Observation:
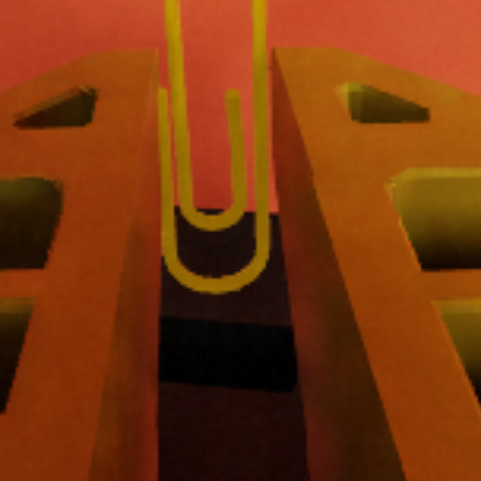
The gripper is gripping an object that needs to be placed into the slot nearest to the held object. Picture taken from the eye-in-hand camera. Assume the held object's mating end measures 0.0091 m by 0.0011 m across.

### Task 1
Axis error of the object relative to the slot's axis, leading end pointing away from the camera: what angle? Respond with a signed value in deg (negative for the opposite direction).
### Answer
-8
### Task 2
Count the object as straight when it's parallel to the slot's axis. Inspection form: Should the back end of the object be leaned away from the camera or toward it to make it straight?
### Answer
The back end should be leaned 8° toward the camera.
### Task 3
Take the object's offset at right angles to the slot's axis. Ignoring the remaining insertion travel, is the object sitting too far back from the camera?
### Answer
No.
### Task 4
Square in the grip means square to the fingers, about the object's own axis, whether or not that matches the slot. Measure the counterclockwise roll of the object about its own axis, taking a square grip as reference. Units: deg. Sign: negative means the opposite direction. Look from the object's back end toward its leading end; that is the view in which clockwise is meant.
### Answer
2
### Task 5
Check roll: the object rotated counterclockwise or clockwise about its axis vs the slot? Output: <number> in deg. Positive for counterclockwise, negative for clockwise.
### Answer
9
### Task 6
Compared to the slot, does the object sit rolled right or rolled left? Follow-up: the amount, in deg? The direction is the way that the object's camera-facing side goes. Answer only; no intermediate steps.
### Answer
9° right
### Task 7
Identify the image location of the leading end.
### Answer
[218, 290]
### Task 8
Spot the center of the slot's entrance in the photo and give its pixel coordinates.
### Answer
[221, 353]
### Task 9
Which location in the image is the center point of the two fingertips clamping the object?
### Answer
[209, 96]
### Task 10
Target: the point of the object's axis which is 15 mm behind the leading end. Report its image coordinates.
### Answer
[211, 153]
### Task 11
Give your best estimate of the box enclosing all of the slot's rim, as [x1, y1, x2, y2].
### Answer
[140, 315, 300, 394]
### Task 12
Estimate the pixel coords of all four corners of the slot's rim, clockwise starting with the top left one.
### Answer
[149, 315], [300, 327], [299, 394], [140, 379]
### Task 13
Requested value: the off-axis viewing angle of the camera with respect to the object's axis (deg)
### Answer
42
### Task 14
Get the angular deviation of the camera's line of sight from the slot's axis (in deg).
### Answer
32
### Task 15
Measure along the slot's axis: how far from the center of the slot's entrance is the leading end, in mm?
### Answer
12.3 mm
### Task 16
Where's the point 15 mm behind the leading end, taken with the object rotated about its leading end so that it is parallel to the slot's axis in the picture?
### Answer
[211, 173]
